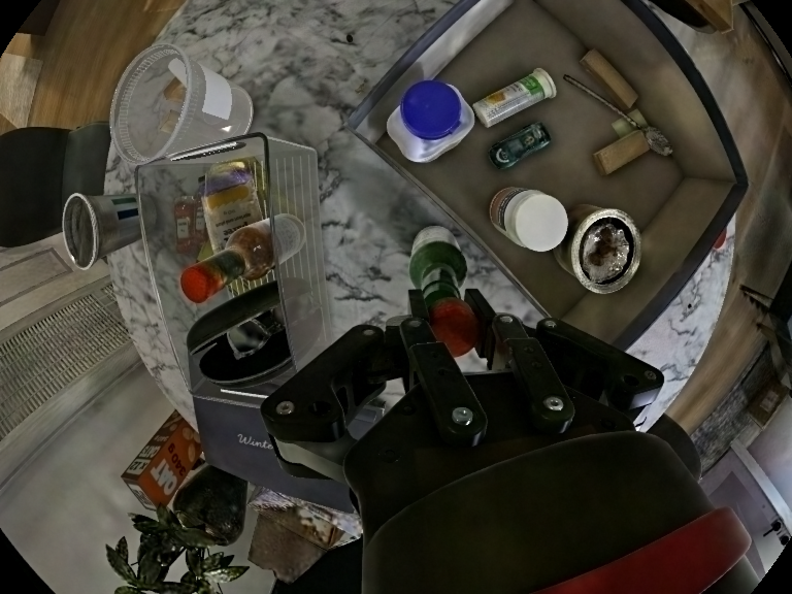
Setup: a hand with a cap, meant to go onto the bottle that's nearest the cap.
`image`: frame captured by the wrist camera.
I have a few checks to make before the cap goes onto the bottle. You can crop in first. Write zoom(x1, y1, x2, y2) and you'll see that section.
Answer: zoom(390, 250, 500, 360)
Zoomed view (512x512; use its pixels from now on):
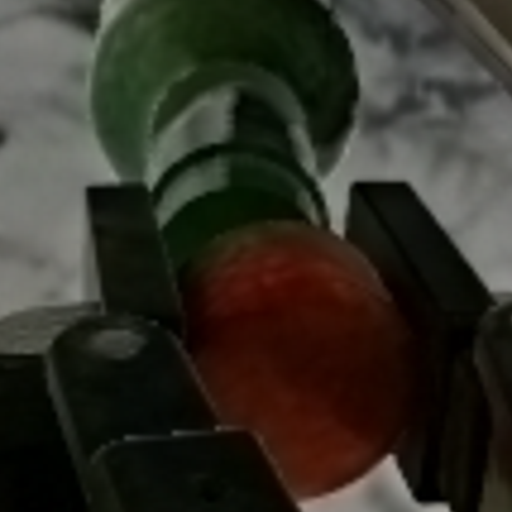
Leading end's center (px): [270, 329]
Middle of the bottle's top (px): [238, 271]
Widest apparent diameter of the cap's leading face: 239 px
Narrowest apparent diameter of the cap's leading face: 208 px
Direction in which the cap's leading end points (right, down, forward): [-0.05, -0.39, 0.92]
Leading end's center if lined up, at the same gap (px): [247, 369]
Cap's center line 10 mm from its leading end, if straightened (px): [275, 371]
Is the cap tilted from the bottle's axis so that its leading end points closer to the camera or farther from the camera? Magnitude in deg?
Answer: 3° closer
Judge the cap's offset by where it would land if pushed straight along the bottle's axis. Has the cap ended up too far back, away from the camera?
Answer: No
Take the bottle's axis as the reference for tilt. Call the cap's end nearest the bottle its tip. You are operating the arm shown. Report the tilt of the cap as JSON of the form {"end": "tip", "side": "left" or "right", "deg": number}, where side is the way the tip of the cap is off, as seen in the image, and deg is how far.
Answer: {"end": "tip", "side": "left", "deg": 8}
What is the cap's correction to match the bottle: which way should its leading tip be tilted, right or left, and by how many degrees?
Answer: Right, 8 degrees
